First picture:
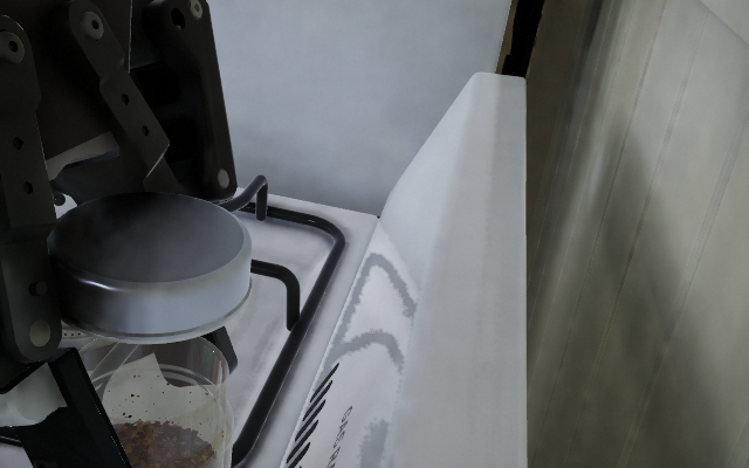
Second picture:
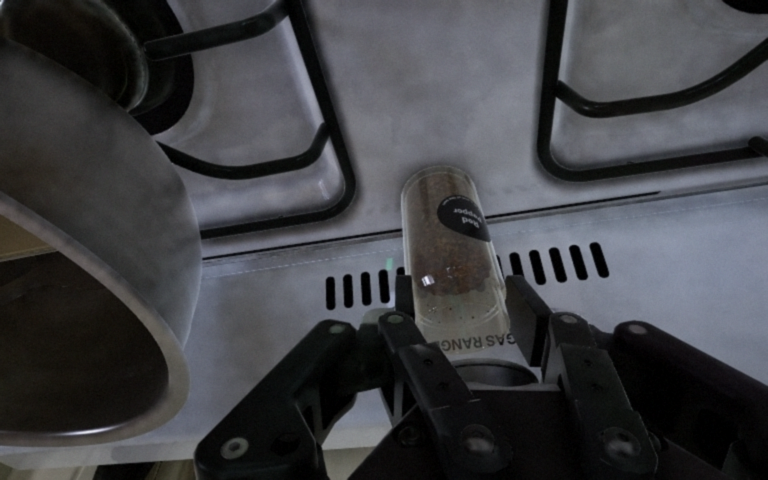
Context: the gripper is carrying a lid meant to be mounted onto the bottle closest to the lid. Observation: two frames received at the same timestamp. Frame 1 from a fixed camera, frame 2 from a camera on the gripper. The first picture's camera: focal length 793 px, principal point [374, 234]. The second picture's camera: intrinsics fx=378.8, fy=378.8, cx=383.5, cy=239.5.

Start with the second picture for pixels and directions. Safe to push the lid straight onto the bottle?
Yes. It's lined up and straight, so guide it straight on.
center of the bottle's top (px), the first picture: [149, 371]
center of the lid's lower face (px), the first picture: [151, 285]
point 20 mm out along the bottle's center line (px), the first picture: [150, 302]
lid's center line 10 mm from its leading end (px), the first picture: [151, 248]
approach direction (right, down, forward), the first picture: [-0.14, 0.88, 0.45]
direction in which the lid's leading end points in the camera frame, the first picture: [-0.14, 0.87, 0.47]
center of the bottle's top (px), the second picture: [461, 330]
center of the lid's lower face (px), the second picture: [472, 389]
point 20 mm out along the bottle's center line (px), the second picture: [469, 377]
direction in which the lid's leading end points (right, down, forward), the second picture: [0.02, -0.69, 0.73]
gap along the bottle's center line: 25 mm
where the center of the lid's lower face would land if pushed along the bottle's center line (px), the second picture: [461, 330]
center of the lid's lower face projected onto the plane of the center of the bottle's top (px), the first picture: [149, 371]
